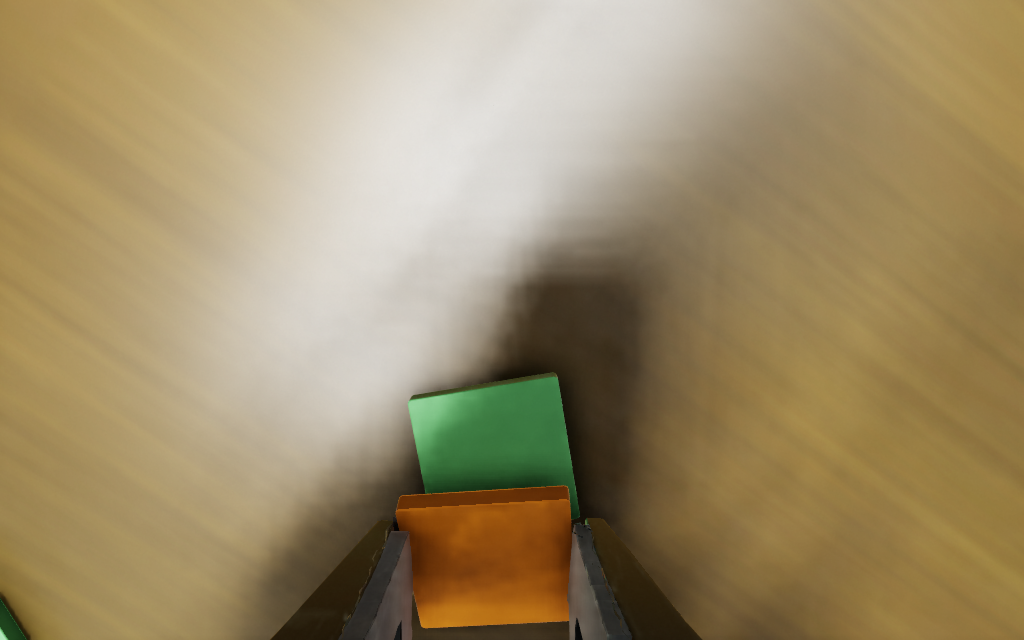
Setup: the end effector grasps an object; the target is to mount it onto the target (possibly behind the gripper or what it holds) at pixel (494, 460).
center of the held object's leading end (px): (491, 551)
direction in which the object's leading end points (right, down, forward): [0.01, -0.45, 0.89]
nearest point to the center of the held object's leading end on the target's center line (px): (493, 482)
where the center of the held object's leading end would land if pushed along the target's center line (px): (493, 524)
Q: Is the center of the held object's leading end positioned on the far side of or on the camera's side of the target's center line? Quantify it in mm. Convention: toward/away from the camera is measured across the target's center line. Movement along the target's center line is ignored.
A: far side, 11.1 mm
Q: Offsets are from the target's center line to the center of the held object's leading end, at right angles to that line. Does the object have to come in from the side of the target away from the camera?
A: Yes
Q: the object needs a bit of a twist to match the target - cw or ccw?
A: ccw
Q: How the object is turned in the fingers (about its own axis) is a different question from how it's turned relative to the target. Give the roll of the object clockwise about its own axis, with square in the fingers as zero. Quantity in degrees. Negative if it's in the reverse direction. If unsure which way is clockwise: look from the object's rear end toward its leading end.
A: -6
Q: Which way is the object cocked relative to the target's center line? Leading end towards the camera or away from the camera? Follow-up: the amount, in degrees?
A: towards, 18 deg
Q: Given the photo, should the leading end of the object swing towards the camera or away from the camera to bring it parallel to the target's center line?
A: away
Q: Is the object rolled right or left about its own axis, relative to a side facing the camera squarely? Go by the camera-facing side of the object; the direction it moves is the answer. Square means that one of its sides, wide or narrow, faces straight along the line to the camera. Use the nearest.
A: left
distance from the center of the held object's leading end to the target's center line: 11.1 mm
